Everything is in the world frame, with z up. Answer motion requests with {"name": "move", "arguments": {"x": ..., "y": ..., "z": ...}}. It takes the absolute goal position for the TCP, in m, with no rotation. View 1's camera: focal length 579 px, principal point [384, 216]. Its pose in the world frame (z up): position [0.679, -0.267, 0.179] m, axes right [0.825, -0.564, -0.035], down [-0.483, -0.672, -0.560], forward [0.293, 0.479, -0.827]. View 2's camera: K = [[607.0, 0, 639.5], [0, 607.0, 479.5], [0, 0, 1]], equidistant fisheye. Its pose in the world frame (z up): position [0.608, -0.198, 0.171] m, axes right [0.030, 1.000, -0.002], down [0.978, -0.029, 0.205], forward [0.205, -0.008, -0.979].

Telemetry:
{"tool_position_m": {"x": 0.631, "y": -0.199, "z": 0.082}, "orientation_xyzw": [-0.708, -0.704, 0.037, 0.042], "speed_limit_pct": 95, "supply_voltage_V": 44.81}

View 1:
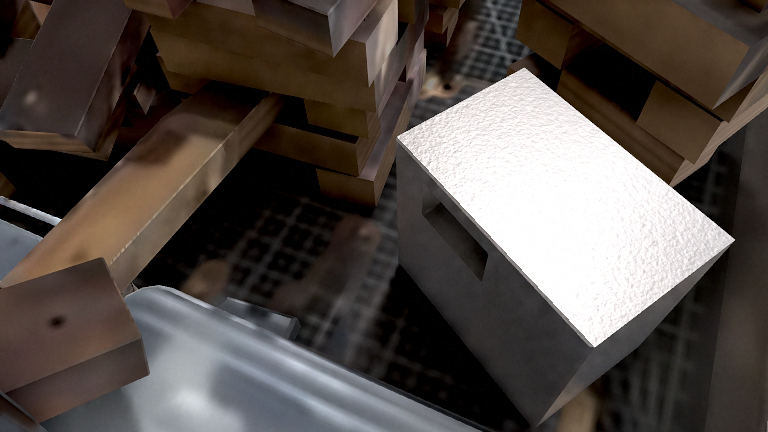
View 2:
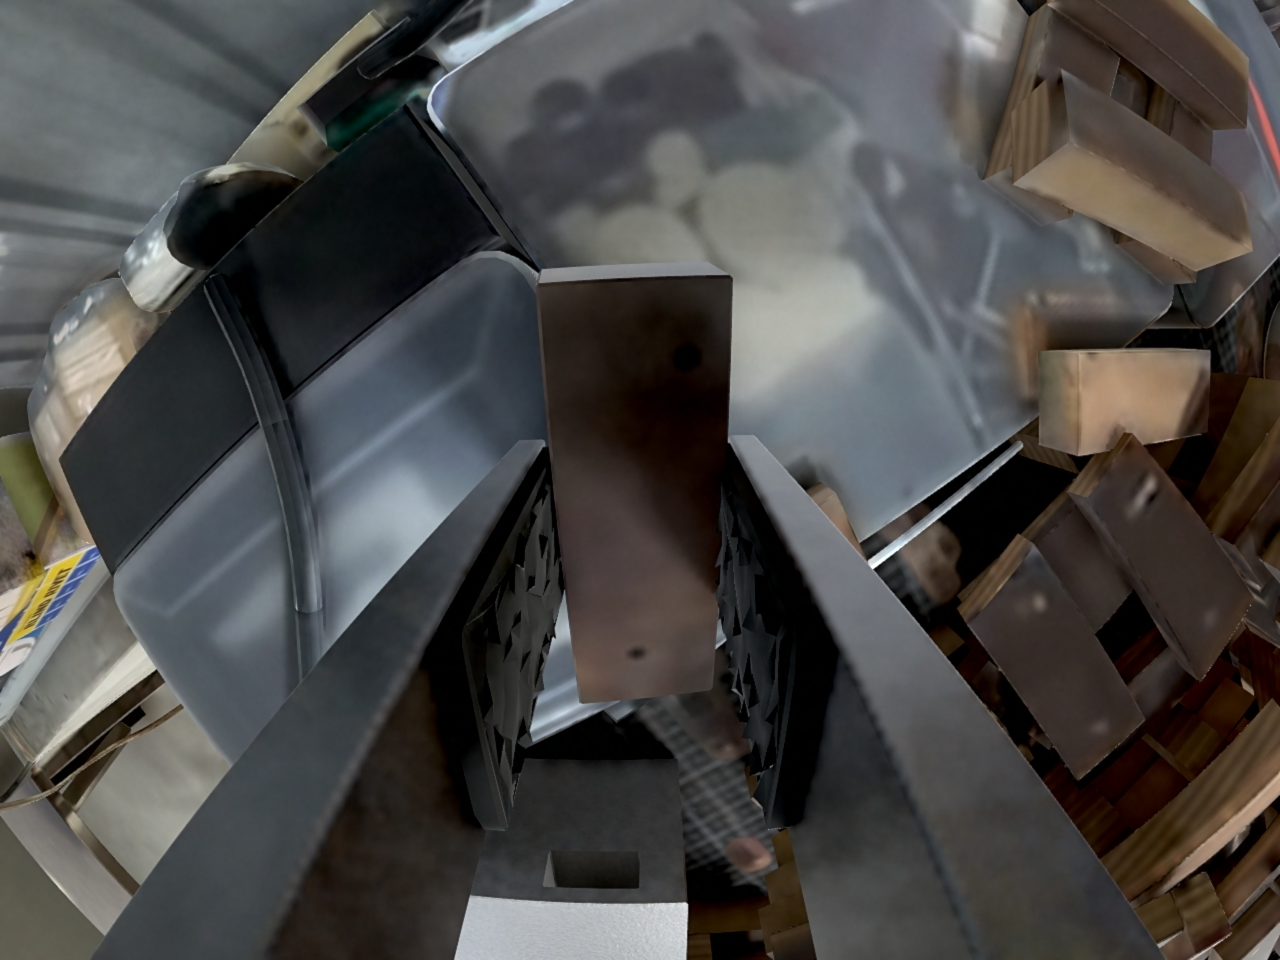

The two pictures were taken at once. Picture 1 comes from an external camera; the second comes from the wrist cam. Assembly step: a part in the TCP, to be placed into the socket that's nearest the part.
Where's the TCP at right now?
{"x": 0.631, "y": -0.199, "z": 0.082}
